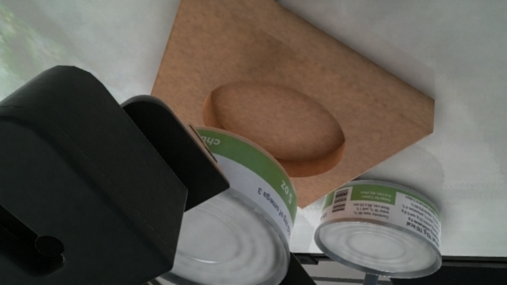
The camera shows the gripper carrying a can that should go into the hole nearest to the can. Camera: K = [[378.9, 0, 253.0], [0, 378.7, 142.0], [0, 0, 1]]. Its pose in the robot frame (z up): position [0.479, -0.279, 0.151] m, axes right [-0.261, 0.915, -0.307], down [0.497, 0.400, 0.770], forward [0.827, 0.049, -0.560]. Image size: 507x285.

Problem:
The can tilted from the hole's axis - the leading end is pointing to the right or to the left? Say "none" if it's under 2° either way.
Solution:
none

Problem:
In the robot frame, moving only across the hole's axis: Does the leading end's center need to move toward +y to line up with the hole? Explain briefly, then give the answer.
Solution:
Move to the right ≈ 16.0 mm, along [-0.06, 1.00, 0.00]
Move further from the camera ≈ 0.6 mm, along [1.00, 0.06, 0.00]
y: 16.0 × 1.0 + 0.6 × 0.06 = 16.0 mm
So: Yes

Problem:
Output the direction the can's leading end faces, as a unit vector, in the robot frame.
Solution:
[0.24, 0.01, -0.97]

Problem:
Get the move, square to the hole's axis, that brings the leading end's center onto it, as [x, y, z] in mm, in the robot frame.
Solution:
[-0.3, 16.0, 0.0]

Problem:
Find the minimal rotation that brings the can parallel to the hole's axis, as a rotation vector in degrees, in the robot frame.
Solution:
[0, 14, 0]

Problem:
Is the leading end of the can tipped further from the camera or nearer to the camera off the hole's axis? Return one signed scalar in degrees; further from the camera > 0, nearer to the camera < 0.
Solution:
+14

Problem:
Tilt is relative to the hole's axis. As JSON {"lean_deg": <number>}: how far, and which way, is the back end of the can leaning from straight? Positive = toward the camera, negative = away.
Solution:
{"lean_deg": 14}

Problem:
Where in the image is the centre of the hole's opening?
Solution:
(270, 135)

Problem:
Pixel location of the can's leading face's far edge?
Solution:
(203, 230)

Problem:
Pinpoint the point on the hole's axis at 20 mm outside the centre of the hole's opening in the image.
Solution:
(260, 162)

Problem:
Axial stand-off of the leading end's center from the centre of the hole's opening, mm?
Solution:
43.9 mm

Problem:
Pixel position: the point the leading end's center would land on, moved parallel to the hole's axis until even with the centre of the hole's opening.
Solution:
(245, 124)

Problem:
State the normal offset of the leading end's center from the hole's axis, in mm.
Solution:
16.0 mm
